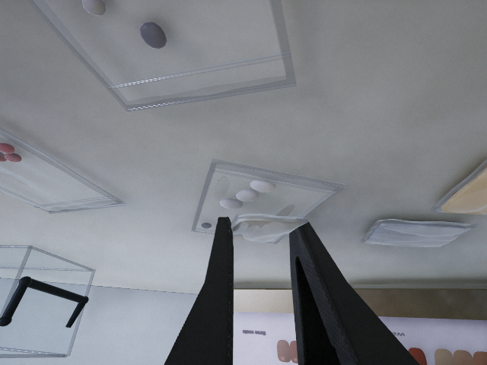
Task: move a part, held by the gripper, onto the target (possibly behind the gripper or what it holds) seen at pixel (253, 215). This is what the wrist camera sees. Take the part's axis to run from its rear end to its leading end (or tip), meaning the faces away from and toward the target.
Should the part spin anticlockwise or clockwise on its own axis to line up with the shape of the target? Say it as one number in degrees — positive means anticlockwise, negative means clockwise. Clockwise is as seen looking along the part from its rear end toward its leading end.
-2
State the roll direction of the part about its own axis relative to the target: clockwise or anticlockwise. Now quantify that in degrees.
Anticlockwise, 2 deg
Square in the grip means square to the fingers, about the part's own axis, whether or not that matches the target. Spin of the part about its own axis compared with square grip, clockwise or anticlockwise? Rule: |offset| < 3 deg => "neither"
Clockwise
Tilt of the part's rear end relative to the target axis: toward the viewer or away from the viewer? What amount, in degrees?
Away, 7 deg
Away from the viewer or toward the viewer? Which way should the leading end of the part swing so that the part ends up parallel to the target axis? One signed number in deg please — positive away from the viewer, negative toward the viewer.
+7
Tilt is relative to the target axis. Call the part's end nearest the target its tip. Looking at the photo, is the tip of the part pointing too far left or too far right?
It's pointing too far left.
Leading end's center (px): (260, 223)
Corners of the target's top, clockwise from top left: (211, 162), (347, 188), (278, 245), (191, 232)
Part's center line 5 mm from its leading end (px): (260, 235)
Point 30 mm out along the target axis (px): (248, 285)
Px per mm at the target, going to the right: 2.3
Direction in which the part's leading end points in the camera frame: [0.00, -0.93, 0.36]
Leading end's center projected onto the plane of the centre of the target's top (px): (260, 215)
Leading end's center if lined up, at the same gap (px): (252, 223)
